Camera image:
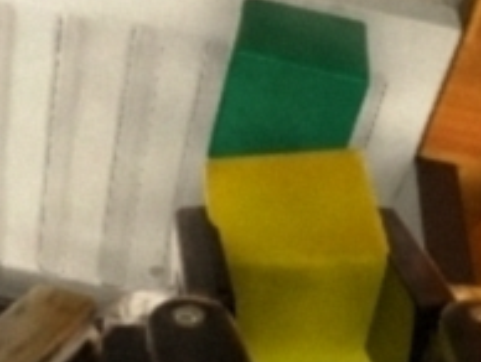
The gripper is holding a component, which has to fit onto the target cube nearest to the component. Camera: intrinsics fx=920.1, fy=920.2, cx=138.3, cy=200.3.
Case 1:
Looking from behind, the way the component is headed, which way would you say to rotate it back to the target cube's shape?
Clockwise.
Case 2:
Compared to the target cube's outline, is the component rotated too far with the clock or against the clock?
against
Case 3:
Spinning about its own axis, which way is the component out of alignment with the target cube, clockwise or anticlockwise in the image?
It's out anticlockwise.
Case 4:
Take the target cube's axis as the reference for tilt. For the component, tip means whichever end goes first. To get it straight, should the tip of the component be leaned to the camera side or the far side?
Lean it 5° to the far side.
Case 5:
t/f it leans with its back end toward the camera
false
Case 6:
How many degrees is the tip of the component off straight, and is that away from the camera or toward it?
5°, toward the camera
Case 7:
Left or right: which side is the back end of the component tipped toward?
Right
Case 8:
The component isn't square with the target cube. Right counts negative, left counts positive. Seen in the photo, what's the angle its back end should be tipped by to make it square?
10°
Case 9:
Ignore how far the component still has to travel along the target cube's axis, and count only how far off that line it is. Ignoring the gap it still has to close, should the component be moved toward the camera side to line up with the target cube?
Yes
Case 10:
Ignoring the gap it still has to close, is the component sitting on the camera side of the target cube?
No
